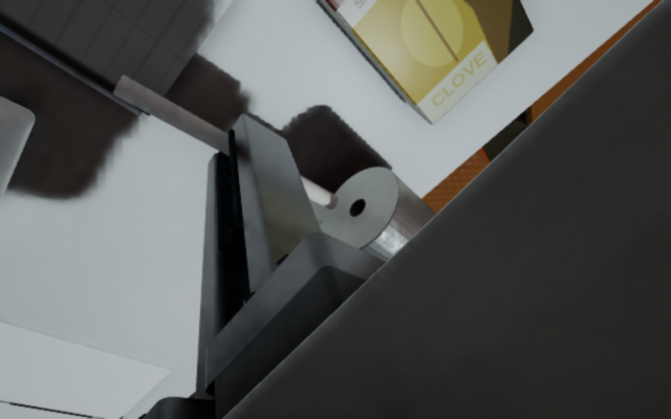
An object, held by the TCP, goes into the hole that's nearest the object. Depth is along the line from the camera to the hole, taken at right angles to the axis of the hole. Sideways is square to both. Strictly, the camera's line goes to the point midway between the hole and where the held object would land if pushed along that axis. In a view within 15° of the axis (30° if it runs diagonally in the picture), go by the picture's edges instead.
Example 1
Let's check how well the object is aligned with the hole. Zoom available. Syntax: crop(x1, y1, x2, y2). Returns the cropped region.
crop(260, 150, 370, 260)
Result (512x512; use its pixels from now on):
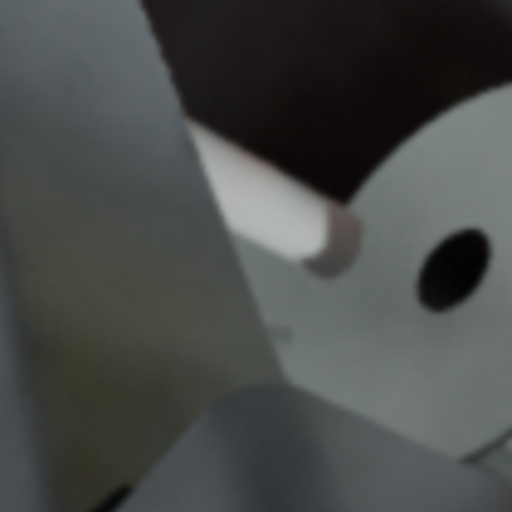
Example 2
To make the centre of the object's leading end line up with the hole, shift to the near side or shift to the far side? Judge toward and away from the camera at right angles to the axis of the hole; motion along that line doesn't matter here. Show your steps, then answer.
Leading end at [342, 247], hole at [453, 269]
Gap along the axis ≈ 5.0 mm
Pushed straight in, it lands at [377, 273]
Its miss has a component of 58.6 px to the far side
Scale that way ≈ 6.33 px/mm
Offset = 58.6 / 6.33 = 9.3 mm
So: near side
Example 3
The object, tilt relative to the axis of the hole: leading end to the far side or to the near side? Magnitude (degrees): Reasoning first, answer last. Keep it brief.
If it were straight, the object would be seen about 56° from end-on
It's seen about 57° from end-on
Its tail end leans 57 - 56 = 1° to the far side, so its leading end points to the near side
So: 1° to the near side
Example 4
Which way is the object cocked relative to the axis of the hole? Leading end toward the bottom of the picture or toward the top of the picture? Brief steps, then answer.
Leading end at [342, 247]
10 mm back along its center line: [261, 203]
If it were straight, that would be at [269, 193]
The difference has a component of 12.4 px toward the bottom of the picture
At about 10.98 px/mm, that's 12.4 / 10.98 = 1.1 mm
Its tail end leans asin(1.1 / 10) = 6° that way, so its leading end points toward the top of the picture
So: up
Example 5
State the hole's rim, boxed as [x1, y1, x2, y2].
[416, 228, 490, 311]
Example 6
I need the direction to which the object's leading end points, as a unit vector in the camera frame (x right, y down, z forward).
[0.73, 0.39, 0.55]
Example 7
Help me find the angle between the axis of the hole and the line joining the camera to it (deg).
52
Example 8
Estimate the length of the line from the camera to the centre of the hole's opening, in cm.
14.9 cm
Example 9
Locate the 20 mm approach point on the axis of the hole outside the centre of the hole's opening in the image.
[304, 154]
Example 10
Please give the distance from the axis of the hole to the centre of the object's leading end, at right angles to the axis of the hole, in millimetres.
10.3
